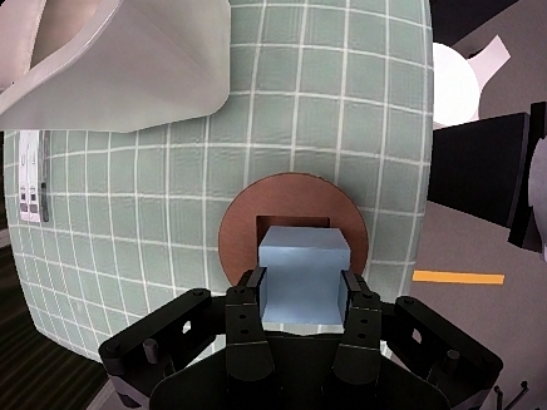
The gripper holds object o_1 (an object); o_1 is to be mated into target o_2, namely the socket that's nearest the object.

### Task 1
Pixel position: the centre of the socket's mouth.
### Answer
[292, 251]

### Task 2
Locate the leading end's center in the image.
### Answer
[303, 259]

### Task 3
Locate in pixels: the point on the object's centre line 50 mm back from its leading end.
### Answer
[303, 287]

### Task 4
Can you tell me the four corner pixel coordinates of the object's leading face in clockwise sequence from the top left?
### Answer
[270, 225], [339, 228], [334, 289], [270, 287]

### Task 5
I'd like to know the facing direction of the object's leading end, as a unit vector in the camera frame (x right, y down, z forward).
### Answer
[0.01, -0.25, 0.97]

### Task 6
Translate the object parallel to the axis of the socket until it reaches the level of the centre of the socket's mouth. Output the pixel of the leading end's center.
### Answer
[303, 257]

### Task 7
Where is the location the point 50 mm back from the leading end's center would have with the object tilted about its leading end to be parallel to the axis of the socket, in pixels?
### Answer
[303, 288]

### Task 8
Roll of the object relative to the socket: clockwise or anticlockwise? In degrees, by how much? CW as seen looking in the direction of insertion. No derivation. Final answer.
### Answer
0°

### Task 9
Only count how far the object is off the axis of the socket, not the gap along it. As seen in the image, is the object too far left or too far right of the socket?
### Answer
Too far right

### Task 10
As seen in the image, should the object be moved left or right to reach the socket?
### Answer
Left

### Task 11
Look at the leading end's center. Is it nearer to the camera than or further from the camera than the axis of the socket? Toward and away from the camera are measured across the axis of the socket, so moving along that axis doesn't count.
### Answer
further

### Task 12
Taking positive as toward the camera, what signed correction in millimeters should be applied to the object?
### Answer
+4.7 mm
